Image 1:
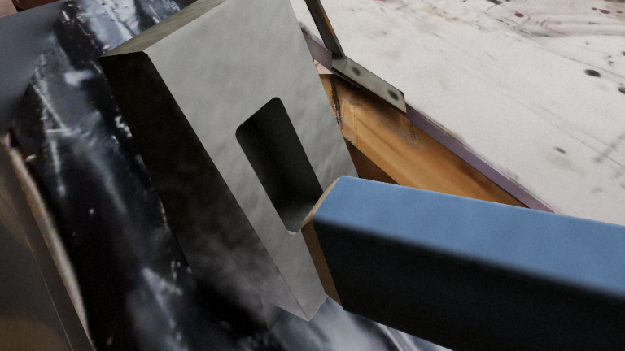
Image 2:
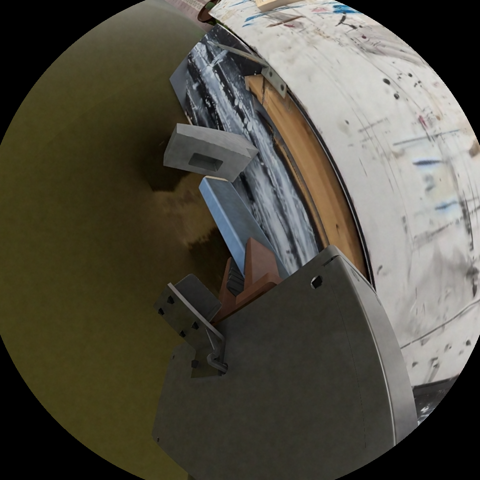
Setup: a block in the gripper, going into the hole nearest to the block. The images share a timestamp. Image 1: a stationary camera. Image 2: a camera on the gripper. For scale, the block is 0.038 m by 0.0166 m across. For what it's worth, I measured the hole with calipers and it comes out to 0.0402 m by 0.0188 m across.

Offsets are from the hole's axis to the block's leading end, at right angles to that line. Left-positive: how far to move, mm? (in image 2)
3.1 mm
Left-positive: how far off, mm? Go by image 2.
-3.1 mm
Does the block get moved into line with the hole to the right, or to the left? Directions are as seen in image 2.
left
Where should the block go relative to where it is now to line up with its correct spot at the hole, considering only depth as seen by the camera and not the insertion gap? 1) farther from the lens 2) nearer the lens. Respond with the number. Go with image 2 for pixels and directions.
2
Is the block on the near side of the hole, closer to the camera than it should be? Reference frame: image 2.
No
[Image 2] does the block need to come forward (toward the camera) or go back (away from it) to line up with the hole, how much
forward, 16.8 mm
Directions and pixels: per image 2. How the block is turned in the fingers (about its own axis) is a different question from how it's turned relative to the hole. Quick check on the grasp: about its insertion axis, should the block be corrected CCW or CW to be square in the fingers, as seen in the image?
CW
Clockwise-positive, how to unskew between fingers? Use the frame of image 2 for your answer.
+9°
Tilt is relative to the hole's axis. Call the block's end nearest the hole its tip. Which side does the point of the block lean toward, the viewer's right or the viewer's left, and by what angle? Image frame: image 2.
The viewer's left, 11°
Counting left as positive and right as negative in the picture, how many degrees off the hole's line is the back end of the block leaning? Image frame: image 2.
-11°
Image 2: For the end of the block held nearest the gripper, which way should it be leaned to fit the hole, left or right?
left
